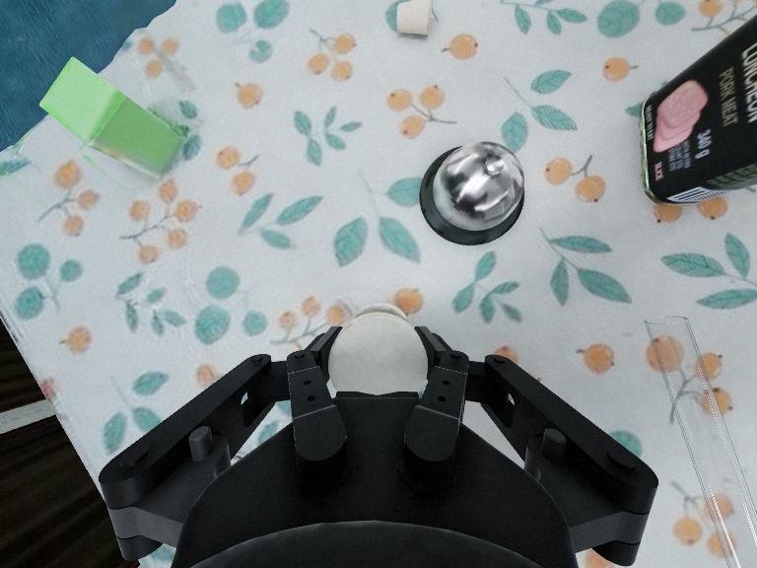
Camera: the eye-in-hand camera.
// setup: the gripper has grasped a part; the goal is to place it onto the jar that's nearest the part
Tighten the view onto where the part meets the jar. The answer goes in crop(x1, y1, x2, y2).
crop(300, 270, 460, 430)
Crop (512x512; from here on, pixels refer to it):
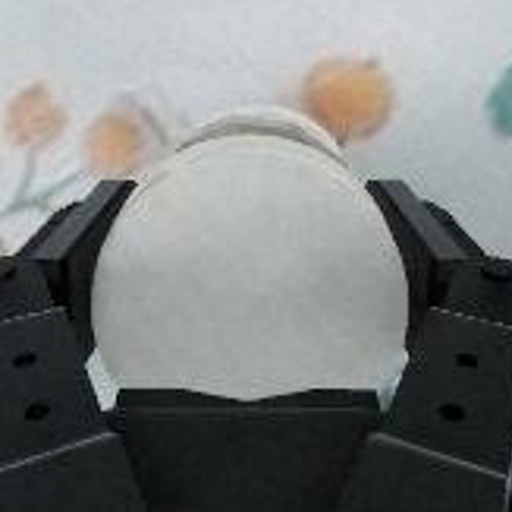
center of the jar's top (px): (247, 240)
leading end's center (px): (250, 278)
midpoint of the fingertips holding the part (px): (252, 223)
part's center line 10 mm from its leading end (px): (249, 302)
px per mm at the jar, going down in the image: 5.2
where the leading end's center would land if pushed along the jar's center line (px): (251, 272)

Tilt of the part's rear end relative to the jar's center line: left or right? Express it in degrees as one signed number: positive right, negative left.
3

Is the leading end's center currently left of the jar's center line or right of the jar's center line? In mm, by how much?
right, 0.8 mm

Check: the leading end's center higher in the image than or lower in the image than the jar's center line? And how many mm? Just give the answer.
lower, 6.1 mm

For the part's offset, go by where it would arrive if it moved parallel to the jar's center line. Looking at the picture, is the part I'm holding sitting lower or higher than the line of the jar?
lower

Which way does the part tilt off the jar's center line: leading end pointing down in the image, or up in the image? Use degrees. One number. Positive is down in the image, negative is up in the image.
-7

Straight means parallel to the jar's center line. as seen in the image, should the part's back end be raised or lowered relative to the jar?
it should be raised.
